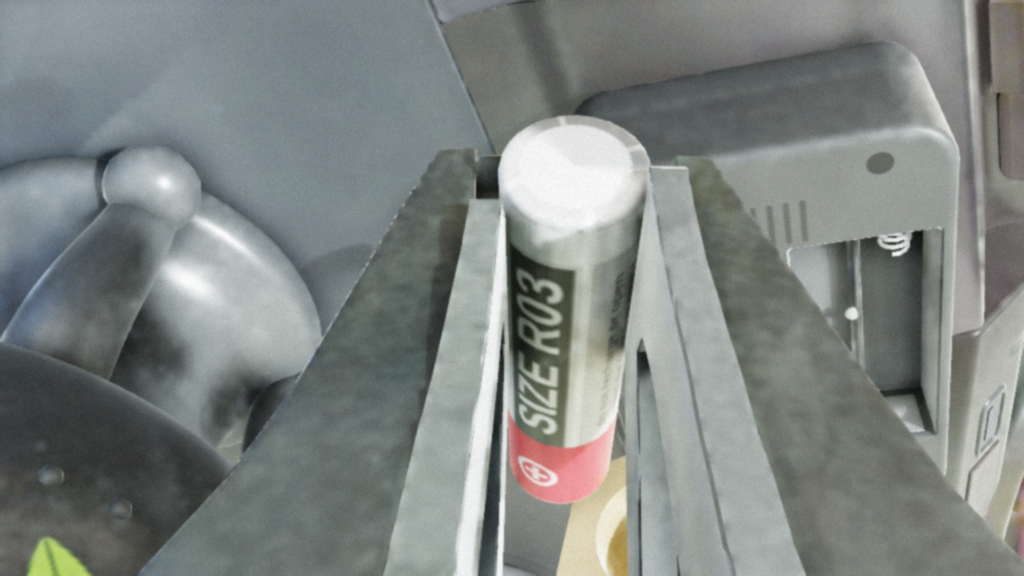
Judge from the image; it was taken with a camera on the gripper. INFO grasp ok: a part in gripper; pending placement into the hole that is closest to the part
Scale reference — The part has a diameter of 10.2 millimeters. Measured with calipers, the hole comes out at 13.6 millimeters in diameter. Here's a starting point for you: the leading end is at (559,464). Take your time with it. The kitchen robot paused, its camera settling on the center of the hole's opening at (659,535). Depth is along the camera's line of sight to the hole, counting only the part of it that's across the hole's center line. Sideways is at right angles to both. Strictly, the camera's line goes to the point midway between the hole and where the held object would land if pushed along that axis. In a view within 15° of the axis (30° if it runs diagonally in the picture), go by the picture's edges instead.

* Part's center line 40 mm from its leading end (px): (572,209)
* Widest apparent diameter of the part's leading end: 96 px
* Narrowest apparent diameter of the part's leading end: 87 px

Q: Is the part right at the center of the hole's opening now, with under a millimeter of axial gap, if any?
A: No
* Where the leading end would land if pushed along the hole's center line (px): (578,497)
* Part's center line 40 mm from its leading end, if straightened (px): (423,228)

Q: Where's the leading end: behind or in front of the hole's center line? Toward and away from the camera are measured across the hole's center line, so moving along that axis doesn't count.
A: Behind

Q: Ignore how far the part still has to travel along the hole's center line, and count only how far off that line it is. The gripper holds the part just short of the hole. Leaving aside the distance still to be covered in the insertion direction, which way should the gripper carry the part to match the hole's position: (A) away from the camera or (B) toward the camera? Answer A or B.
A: B

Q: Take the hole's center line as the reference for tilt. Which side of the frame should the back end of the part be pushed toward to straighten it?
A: Left

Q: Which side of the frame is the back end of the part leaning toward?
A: Right
